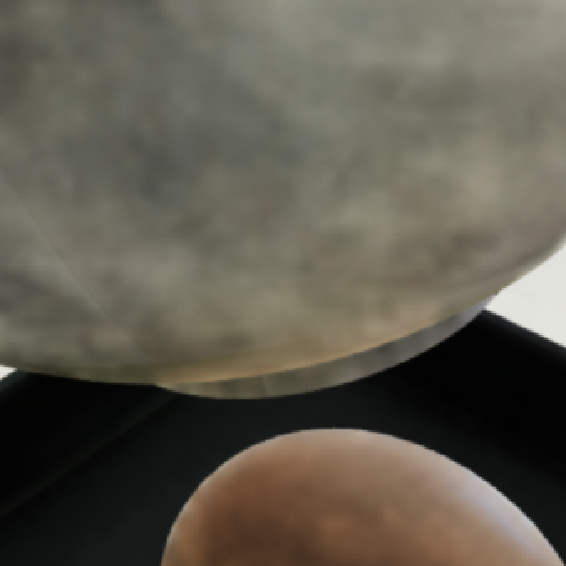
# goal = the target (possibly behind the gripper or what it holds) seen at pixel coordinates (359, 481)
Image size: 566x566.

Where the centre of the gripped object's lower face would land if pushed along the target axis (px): (304, 474)
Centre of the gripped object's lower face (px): (308, 265)
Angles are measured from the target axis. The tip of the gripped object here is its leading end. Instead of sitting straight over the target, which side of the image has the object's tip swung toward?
Right
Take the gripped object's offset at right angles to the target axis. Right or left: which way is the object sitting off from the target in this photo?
left
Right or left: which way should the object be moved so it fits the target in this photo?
right
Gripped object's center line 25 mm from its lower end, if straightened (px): (311, 48)
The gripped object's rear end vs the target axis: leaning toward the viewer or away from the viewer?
Away
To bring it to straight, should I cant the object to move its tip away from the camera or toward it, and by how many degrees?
Tip away from the camera, 3°
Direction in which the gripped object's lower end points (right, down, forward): [0.17, 0.80, 0.58]
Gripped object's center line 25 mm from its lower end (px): (249, 46)
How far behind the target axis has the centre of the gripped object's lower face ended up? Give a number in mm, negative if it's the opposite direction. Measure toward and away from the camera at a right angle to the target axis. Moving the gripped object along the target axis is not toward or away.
1
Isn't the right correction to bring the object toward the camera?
Yes
